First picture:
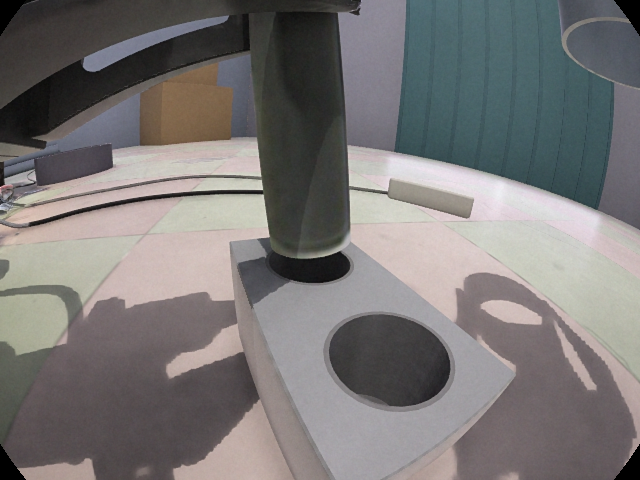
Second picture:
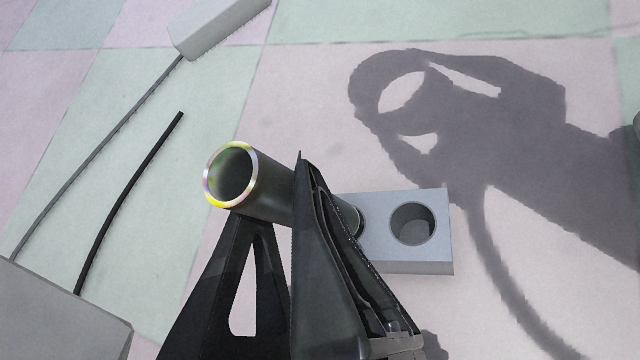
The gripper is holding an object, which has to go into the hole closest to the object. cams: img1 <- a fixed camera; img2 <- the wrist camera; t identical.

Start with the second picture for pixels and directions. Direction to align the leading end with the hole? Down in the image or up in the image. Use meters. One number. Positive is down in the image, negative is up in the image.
-0.0001
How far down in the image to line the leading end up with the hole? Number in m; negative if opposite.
-0.0001
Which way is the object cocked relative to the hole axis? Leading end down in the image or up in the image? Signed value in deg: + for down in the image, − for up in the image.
-7
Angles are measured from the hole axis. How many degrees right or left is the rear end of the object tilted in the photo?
4° left.
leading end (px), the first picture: (310, 240)
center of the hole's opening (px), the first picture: (309, 260)
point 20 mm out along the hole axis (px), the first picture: (314, 194)
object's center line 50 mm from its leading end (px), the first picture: (296, 59)
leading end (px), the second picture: (340, 221)
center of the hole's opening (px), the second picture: (344, 224)
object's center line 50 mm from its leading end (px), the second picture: (300, 204)
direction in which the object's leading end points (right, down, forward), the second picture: [0.42, 0.26, 0.87]
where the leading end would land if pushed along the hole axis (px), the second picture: (344, 224)
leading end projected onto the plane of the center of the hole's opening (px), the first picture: (309, 260)
